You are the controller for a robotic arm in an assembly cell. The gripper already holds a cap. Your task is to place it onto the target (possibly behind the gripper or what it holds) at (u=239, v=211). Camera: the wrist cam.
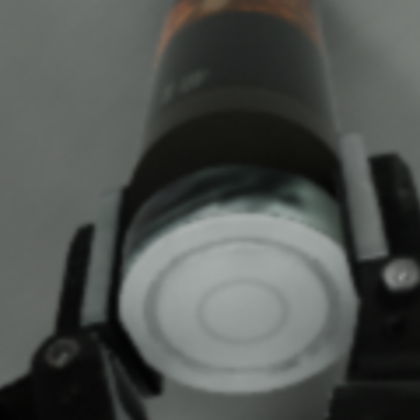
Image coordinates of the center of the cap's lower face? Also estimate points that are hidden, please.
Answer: (240, 260)
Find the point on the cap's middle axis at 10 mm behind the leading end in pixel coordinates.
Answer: (242, 301)
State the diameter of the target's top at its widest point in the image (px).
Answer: 224 px
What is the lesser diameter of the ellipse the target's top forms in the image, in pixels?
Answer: 188 px
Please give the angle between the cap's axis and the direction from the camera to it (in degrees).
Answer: 42 degrees
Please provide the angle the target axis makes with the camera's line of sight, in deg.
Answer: 33 degrees
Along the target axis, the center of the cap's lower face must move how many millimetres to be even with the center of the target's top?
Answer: 8.1 mm
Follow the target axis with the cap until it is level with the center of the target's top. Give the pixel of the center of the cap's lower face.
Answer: (240, 233)
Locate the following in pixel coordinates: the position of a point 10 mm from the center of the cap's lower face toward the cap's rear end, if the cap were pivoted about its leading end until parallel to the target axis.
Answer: (240, 296)
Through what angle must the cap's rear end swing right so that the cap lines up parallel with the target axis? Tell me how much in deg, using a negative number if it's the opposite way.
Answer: -2
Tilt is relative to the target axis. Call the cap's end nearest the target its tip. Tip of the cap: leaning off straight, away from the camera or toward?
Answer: Toward
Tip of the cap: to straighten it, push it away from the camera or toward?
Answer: Away
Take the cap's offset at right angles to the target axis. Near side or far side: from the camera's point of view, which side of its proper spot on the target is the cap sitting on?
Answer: Far side
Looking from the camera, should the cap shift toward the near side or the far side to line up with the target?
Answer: Near side
